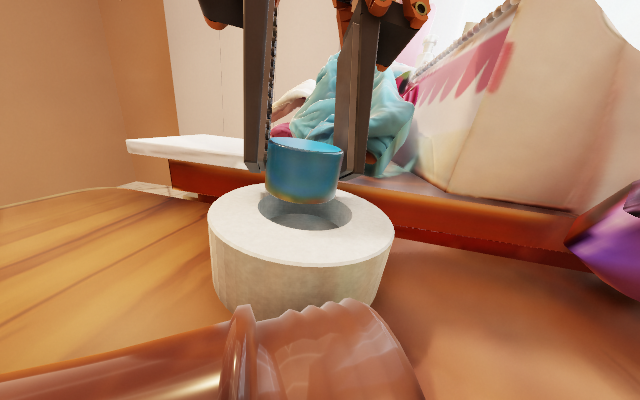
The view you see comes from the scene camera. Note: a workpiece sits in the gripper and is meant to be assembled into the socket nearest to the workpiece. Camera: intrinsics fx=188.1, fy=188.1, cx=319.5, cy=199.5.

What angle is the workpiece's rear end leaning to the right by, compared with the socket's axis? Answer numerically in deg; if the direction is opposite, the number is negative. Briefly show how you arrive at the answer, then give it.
Lower end at [300, 189]
20 mm back along its center line: [306, 145]
If it were straight, that would be at [305, 144]
The difference has a component of 1.2 px to the right
At about 2.38 px/mm, that's 1.2 / 2.38 = 0.5 mm
Its rear end leans asin(0.5 / 20) = 1° that way, so its lower end points to the left
Final answer: 1
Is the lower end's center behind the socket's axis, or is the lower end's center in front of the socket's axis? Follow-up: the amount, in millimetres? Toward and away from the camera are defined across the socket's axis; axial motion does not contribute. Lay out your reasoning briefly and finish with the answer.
Lower end at [300, 189], socket at [306, 206]
Gap along the axis ≈ 3.2 mm
Pushed straight in, it lands at [300, 195]
Its miss has a component of 10.4 px away from the viewer
Scale that way ≈ 0.83 px/mm
Offset = 10.4 / 0.83 = 12.5 mm
Final answer: Behind, 12.5 mm
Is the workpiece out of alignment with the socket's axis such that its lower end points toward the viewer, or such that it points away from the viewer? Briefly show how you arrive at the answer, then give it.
If it were straight, the workpiece would be seen about 72° from end-on
It's seen about 69° from end-on
Its rear end leans 72 - 69 = 3° toward the viewer, so its lower end points away from the viewer
Final answer: Away
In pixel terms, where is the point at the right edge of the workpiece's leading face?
[335, 193]
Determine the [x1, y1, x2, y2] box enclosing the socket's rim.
[257, 191, 352, 230]
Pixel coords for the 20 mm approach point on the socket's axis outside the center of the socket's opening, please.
[312, 157]
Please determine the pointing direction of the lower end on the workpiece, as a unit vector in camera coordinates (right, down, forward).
[-0.16, 0.90, 0.40]
